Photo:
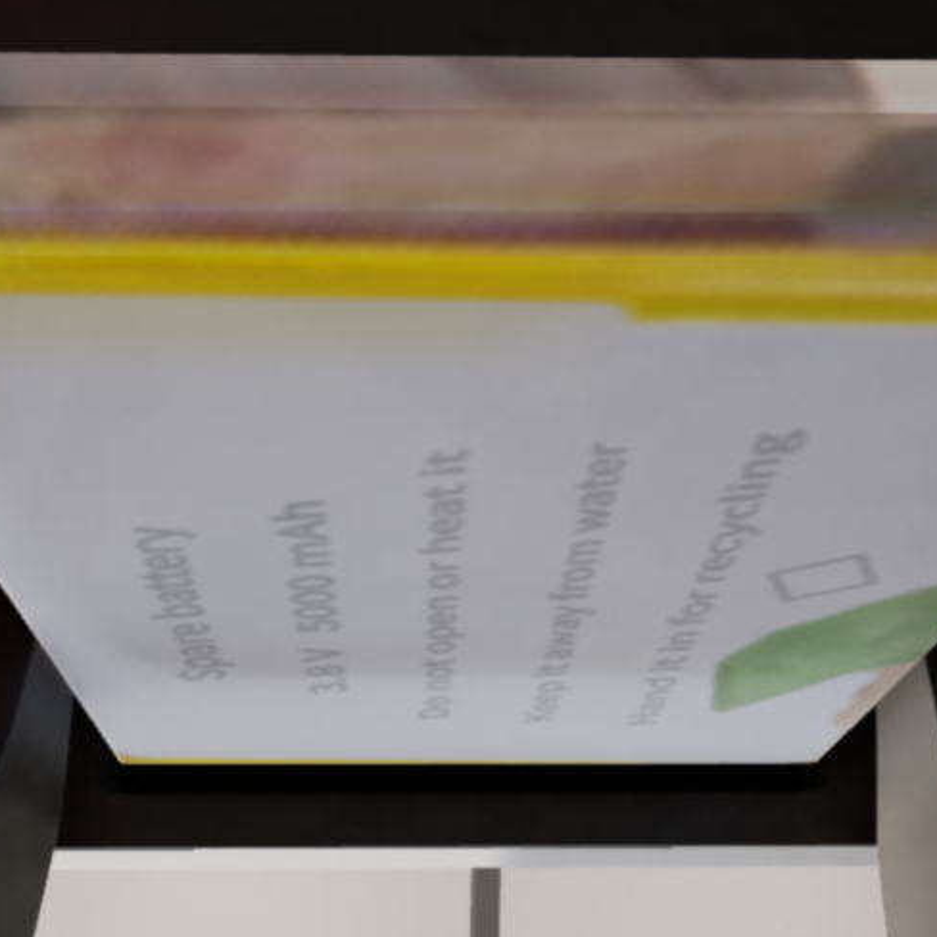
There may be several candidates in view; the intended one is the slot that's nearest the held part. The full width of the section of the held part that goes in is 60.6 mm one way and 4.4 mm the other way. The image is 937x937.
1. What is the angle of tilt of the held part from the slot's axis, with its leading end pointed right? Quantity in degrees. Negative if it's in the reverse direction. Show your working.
Leading end at [467, 743]
50 mm back along its center line: [496, 522]
If it were straight, that would be at [490, 633]
The difference has a component of 7.1 px right
At about 17.47 px/mm, that's 7.1 / 17.47 = 0.4 mm
Its rear end leans asin(0.4 / 50) = 0° that way
=> 0
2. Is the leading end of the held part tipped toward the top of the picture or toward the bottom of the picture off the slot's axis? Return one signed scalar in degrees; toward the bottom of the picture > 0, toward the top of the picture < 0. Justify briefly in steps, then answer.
Leading end at [467, 743]
50 mm back along its center line: [496, 522]
If it were straight, that would be at [490, 633]
The difference has a component of 112.6 px toward the top of the picture
At about 17.07 px/mm, that's 112.6 / 17.07 = 6.6 mm
Its rear end leans asin(6.6 / 50) = 8° that way, so its leading end points toward the bottom of the picture
=> +8
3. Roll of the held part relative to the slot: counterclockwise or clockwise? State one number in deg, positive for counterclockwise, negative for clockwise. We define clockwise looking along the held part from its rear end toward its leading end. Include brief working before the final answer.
Across its leading end, its midline runs from [130, 743] to [804, 744]
Matched to the slot, that would run from [130, 744] to [804, 742]
So it's rolled about 0°
=> 0
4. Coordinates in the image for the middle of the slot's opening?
[462, 743]
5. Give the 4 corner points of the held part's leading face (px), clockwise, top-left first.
[131, 719], [802, 720], [806, 768], [129, 767]
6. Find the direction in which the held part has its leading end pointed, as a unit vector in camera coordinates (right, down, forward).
[0.00, 0.27, 0.96]
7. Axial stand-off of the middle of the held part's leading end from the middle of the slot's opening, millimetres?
Unclear from nearly end-on: probably 0 to 9 mm. A side view would settle it.
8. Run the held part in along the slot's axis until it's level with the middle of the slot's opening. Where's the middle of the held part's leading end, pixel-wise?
[466, 748]
